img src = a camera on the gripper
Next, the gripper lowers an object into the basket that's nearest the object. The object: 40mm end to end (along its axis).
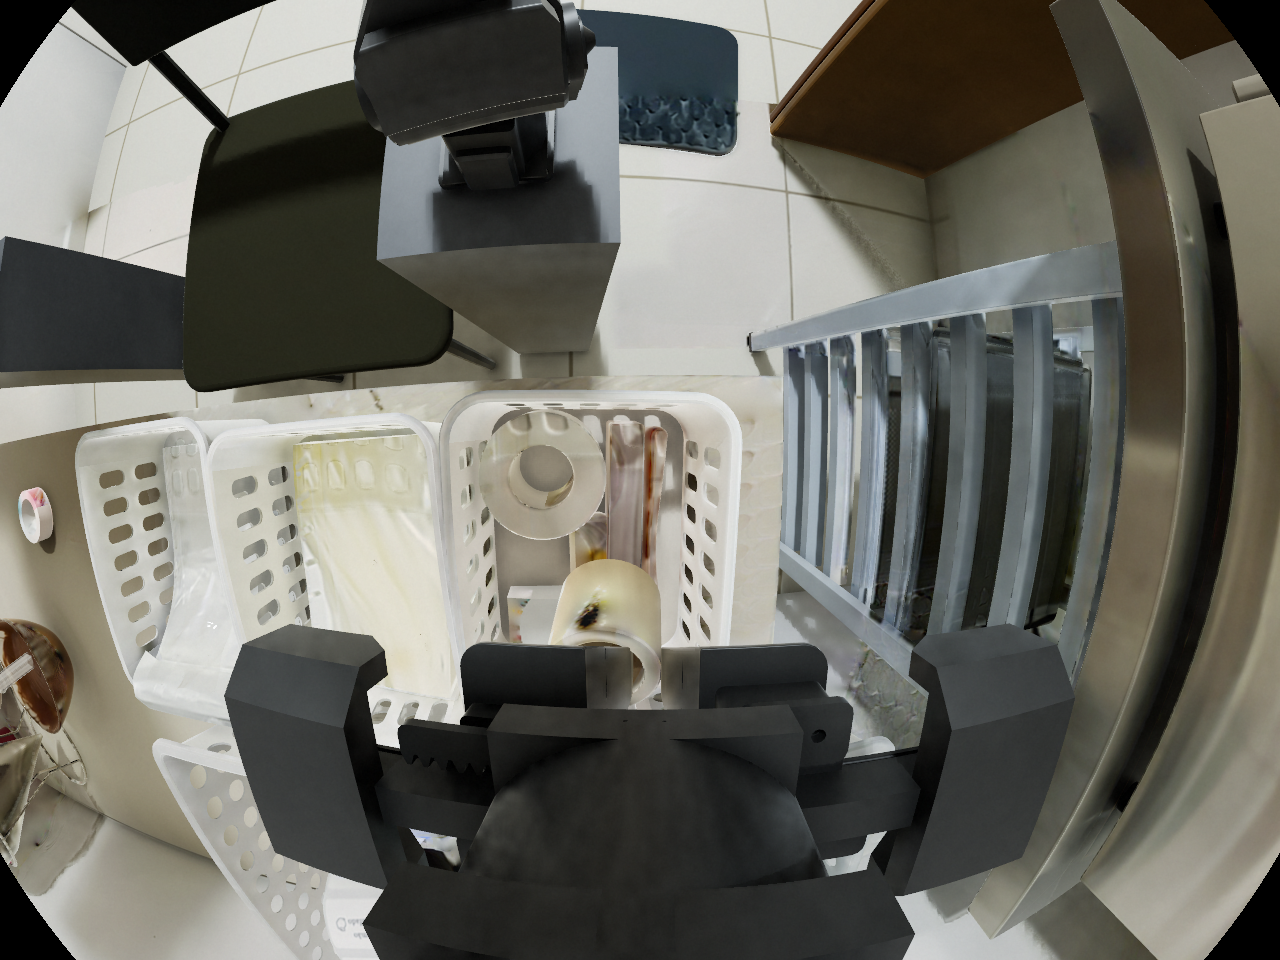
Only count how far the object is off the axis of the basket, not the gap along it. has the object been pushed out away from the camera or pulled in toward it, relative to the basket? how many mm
pushed out away from the camera, 2.1 mm
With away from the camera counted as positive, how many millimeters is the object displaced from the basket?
2.1 mm
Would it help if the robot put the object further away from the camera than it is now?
No
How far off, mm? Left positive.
-6.5 mm
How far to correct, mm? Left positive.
6.5 mm
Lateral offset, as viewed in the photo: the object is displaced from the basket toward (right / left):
Right
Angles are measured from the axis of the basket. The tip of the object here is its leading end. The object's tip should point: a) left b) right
a
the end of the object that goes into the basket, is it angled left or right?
right
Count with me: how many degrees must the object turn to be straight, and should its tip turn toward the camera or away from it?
14 degrees, away from the camera.
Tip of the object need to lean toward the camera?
No
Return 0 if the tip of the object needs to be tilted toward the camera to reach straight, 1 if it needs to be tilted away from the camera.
1
